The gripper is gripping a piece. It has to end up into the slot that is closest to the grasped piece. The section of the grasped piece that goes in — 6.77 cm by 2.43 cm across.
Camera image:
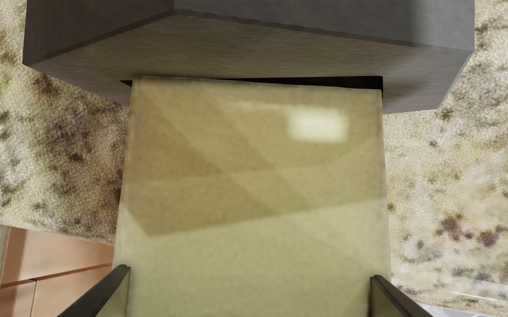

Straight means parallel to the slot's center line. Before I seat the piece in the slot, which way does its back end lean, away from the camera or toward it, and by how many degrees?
Toward the camera, by 13 degrees.
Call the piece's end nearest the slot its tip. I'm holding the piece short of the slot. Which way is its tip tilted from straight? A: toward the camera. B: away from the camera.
B
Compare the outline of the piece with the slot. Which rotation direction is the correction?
Counterclockwise
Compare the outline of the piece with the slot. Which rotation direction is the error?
Clockwise
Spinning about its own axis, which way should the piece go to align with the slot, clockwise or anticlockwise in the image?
It should go anticlockwise.
